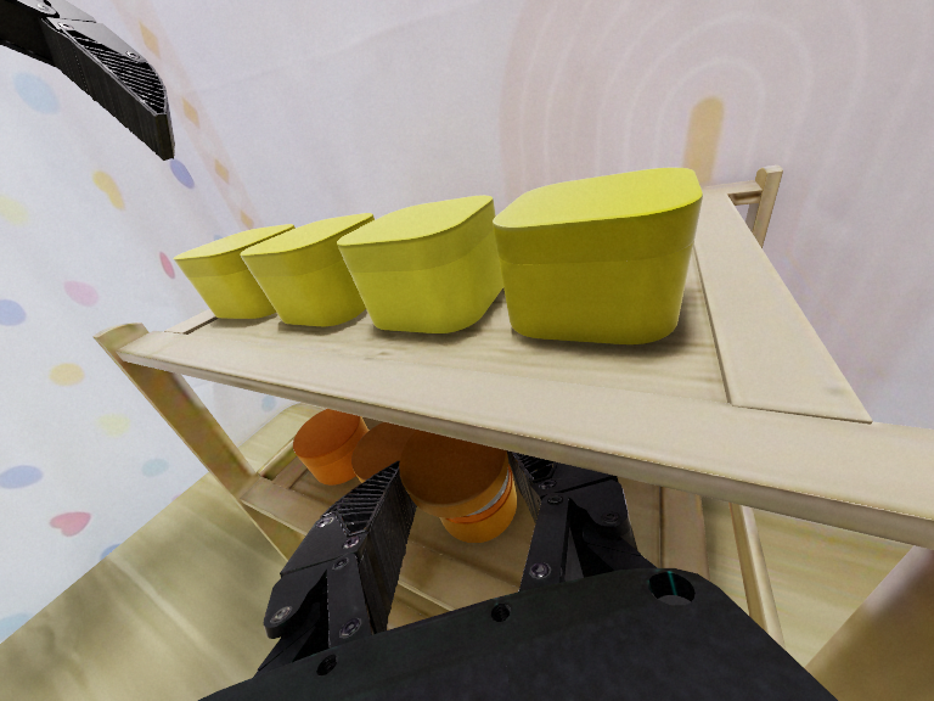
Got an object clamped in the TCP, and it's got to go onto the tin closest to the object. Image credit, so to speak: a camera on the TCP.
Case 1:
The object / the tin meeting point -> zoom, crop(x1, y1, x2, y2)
crop(370, 340, 670, 640)
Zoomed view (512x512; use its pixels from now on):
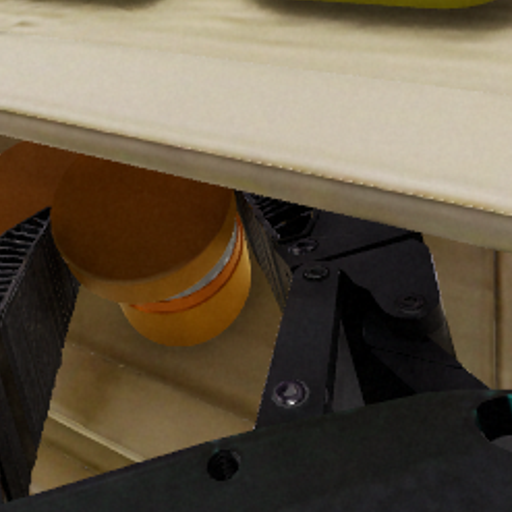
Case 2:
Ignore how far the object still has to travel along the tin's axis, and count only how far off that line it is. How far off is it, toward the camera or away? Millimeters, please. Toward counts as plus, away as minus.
+16.7 mm
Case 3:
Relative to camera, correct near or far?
Far
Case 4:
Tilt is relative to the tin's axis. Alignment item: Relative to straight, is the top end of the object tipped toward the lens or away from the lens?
The top end is tipped 2° toward the lens.
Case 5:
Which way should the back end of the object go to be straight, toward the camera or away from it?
Away from the camera, by 2°.
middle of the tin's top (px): (167, 229)
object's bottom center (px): (147, 213)
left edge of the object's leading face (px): (63, 250)
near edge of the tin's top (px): (191, 294)
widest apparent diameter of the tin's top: 144 px
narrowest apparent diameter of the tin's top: 122 px
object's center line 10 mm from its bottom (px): (139, 193)
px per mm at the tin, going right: 2.9
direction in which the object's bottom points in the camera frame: [0.21, 0.79, 0.58]
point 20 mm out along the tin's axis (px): (154, 193)
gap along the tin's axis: 32.9 mm
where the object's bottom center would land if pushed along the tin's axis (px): (171, 275)
